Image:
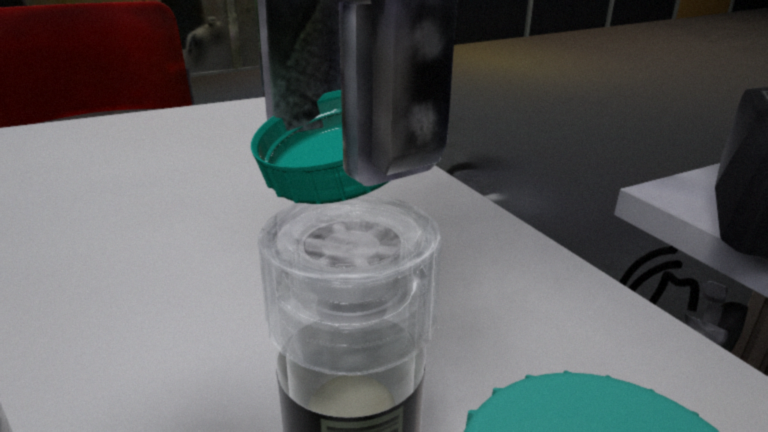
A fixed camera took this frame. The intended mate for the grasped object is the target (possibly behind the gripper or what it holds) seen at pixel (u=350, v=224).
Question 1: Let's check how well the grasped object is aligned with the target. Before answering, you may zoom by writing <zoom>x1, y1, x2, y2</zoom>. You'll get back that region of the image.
<zoom>240, 90, 490, 340</zoom>
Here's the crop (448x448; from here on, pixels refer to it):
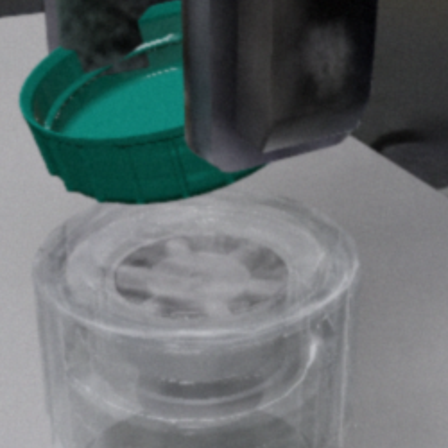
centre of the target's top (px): (198, 240)
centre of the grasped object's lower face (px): (183, 131)
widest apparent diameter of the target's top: 264 px
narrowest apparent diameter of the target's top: 126 px
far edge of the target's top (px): (196, 184)
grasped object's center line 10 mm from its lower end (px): (165, 70)
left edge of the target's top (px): (64, 243)
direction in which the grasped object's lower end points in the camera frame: [0.20, 0.79, 0.58]
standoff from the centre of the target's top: 13 mm
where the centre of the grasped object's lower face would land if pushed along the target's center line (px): (184, 212)
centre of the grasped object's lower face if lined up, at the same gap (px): (196, 157)
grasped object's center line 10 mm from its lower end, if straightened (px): (181, 65)
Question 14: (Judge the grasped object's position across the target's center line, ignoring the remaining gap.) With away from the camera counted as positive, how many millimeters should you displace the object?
-9 mm
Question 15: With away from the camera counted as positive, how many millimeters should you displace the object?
-9 mm
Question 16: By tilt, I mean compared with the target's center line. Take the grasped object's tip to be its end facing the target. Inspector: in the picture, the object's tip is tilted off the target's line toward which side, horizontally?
Right
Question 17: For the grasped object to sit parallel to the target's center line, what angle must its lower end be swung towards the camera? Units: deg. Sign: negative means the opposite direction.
8
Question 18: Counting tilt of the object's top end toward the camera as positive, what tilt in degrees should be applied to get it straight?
-8°
